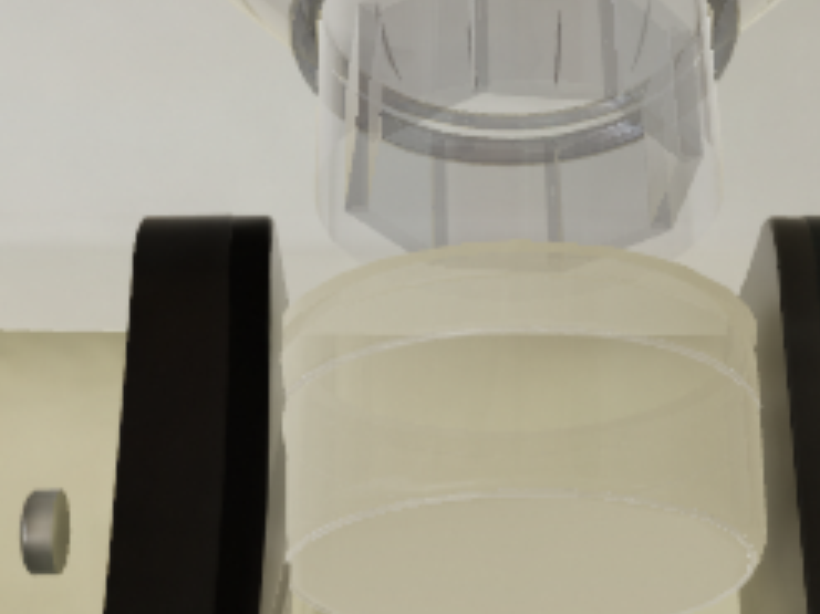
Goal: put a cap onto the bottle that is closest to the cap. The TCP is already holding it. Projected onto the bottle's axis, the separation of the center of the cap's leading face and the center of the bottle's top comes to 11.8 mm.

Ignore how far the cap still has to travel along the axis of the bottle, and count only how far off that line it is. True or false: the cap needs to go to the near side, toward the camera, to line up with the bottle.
False
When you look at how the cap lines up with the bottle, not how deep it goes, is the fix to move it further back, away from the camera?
Yes
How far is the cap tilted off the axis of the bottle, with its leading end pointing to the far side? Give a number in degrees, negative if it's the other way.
-4
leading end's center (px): (516, 350)
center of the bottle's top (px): (520, 183)
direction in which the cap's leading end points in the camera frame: [-0.03, -0.88, 0.47]
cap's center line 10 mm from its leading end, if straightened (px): (521, 512)
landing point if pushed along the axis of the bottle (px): (511, 177)
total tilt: 4°
